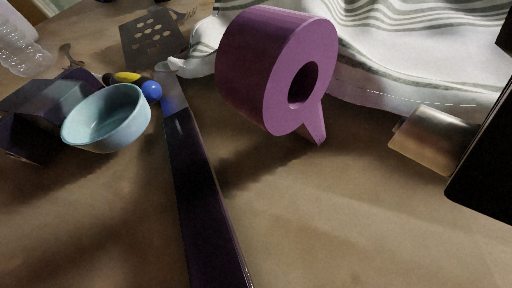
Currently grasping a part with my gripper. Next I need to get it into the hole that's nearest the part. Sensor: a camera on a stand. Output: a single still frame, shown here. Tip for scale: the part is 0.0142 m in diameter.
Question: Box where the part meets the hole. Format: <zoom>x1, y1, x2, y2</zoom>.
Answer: <zoom>232, 0, 512, 280</zoom>
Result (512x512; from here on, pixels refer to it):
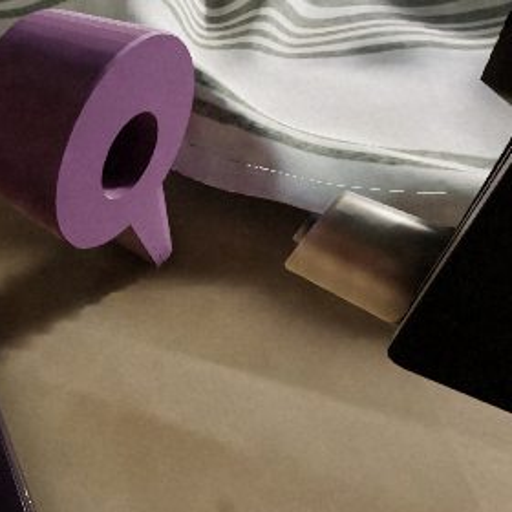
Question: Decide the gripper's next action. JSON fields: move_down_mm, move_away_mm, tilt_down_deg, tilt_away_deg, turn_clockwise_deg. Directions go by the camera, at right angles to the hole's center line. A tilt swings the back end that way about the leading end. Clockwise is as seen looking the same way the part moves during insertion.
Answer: {"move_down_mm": 1.4, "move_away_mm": 1.6, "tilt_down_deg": -1, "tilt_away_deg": -1, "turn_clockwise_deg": 0}
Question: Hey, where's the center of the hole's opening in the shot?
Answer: (130, 158)
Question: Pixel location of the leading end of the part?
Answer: (302, 225)
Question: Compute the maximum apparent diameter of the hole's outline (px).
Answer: 95 px
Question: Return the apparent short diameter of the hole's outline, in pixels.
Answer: 42 px
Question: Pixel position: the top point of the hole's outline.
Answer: (152, 113)
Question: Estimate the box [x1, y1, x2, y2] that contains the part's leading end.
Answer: [276, 187, 332, 259]
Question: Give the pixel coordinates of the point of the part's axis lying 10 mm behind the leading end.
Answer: (373, 257)
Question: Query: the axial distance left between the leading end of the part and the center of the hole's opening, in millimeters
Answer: 35 mm
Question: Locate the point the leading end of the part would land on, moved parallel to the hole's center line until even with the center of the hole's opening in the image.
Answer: (130, 150)
